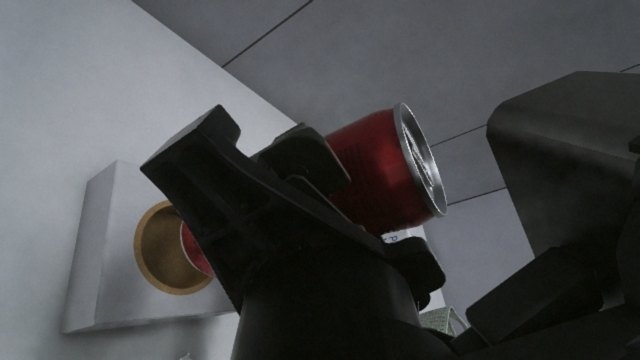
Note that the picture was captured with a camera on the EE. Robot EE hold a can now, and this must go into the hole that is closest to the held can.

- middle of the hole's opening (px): (184, 244)
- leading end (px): (212, 237)
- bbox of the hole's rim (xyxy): [140, 204, 218, 288]
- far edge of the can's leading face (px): (237, 227)
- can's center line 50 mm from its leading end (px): (267, 217)
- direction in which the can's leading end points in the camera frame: [-0.82, 0.33, 0.46]
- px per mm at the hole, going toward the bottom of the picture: 1.4
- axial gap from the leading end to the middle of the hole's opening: 22 mm
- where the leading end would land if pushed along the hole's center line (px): (192, 245)
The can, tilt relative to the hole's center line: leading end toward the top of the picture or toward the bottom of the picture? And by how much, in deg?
up, 1°
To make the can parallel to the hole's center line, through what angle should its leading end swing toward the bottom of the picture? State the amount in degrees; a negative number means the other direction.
1
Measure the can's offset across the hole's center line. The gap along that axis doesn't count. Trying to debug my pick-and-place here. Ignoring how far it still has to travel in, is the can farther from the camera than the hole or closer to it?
Farther
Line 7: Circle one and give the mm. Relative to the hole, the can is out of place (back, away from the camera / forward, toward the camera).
Back, away from the camera, 6 mm
